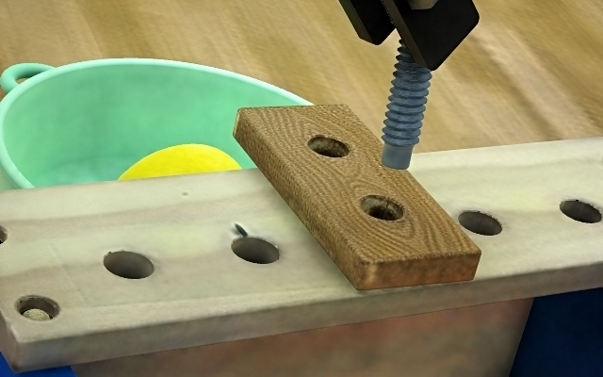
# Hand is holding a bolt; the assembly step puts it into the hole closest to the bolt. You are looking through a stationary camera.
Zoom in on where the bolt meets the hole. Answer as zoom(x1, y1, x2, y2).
zoom(190, 10, 480, 300)
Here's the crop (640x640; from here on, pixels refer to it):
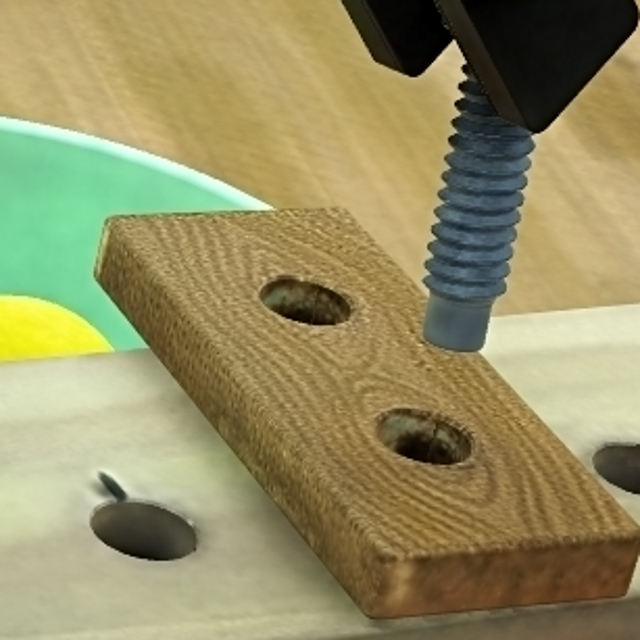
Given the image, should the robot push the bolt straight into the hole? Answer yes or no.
No. Swing the bolt's top 4° right and 10° to the near side, pivoting on its lower end. Shift the bolt 1.7 mm to the far side. Then guide it straight in.
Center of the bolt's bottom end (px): (452, 342)
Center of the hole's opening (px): (424, 436)
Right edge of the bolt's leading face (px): (483, 349)
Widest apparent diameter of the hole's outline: 99 px
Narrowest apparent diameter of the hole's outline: 47 px
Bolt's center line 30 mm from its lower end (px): (494, 124)
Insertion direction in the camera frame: [-0.21, 0.85, 0.48]
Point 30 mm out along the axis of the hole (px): (476, 240)
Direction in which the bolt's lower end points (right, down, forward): [-0.17, 0.93, 0.33]
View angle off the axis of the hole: 61°
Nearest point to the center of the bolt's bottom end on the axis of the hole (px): (450, 336)
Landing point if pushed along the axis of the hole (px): (425, 442)
